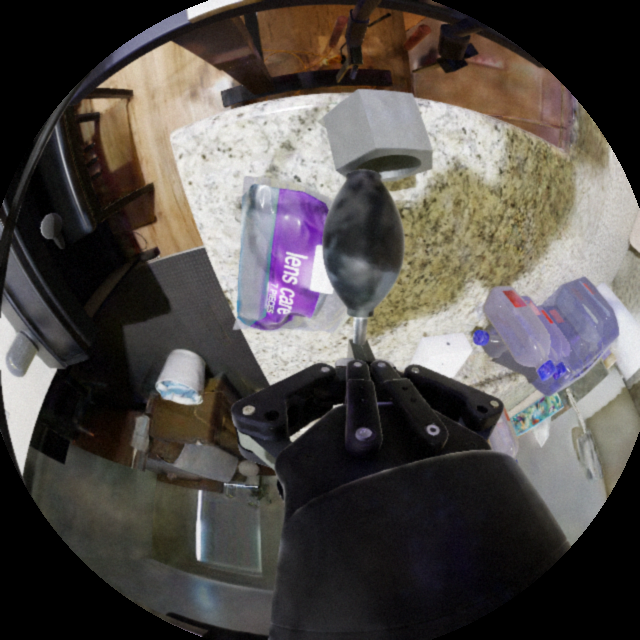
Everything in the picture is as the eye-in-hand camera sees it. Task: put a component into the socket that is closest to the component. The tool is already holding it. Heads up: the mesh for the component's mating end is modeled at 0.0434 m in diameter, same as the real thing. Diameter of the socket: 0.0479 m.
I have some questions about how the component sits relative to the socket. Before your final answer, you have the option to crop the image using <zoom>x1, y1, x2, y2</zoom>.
<zoom>160, 110, 460, 410</zoom>
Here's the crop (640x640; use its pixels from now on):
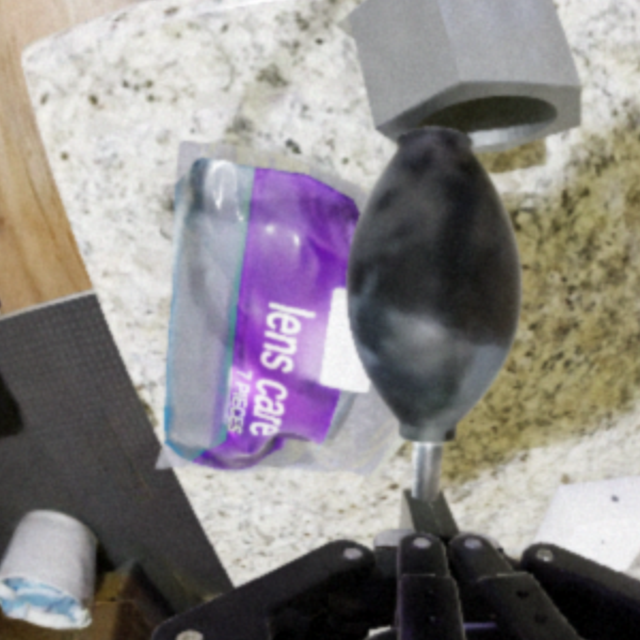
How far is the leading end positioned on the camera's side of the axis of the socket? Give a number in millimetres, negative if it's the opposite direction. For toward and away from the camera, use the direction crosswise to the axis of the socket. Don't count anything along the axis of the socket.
7
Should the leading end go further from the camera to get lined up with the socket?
Yes
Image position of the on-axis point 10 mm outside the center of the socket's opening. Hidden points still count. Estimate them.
(492, 151)
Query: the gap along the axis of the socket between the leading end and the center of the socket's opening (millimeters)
5 mm
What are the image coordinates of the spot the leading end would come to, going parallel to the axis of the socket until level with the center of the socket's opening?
(431, 125)
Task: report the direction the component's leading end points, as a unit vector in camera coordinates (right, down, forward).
[0.01, -0.97, -0.23]
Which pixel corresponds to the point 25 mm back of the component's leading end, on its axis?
(435, 213)
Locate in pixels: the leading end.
(434, 140)
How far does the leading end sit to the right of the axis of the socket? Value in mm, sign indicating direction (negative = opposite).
-18
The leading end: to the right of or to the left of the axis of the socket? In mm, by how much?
Left, 18 mm
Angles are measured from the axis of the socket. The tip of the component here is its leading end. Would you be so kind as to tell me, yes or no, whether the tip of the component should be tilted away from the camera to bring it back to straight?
No
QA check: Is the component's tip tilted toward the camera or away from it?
The tip is tilted 4° away from the camera.
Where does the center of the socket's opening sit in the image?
(486, 124)
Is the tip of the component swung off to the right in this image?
Yes.
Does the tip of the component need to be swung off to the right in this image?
No.
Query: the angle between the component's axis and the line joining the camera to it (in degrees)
68°
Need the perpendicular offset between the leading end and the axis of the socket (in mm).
19 mm
